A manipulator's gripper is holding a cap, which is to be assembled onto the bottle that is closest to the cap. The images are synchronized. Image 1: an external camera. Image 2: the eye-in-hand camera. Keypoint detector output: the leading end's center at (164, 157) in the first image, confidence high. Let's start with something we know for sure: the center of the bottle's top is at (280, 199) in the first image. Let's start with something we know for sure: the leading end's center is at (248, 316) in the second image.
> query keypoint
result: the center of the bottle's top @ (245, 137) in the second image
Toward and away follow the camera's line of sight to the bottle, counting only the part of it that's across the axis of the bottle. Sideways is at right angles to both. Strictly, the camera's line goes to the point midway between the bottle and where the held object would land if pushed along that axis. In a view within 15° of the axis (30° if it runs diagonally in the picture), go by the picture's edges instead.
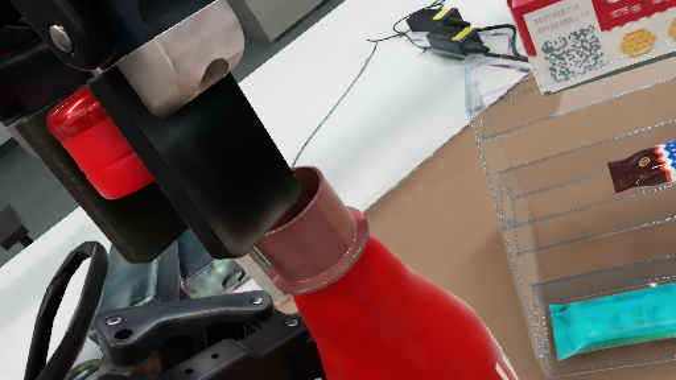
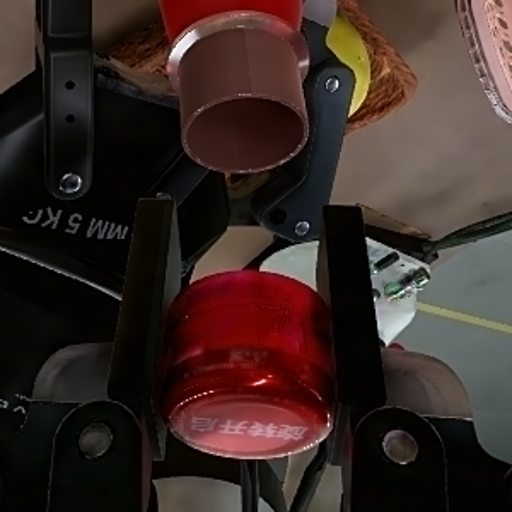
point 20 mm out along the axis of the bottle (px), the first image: (231, 136)
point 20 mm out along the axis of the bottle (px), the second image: (255, 232)
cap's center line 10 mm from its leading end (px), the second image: (248, 371)
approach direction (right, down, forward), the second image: [-0.05, -0.76, 0.65]
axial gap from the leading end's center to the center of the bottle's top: 27.8 mm
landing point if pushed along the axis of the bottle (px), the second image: (236, 183)
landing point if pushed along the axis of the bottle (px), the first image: (243, 246)
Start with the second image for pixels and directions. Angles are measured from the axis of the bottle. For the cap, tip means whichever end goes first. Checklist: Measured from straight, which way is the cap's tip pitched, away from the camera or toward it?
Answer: The tip is pitched 8° away from the camera.
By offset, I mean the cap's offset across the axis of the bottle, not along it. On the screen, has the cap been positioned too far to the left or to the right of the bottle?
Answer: It has been positioned too far to the left.
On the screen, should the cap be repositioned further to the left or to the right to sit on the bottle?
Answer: It should be repositioned further to the right.
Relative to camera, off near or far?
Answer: Far
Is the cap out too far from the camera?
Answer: Yes
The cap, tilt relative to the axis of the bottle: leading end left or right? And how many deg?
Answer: right, 5°
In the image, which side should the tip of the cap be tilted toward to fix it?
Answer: Left
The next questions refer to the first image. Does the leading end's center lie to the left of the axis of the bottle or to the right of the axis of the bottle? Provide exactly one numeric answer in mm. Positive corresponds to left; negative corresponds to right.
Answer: 13.6
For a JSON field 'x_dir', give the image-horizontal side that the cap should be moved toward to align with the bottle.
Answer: right
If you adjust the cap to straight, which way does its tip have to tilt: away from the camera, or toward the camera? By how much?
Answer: Away from the camera, 8 degrees
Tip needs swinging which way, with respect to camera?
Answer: Away from the camera.
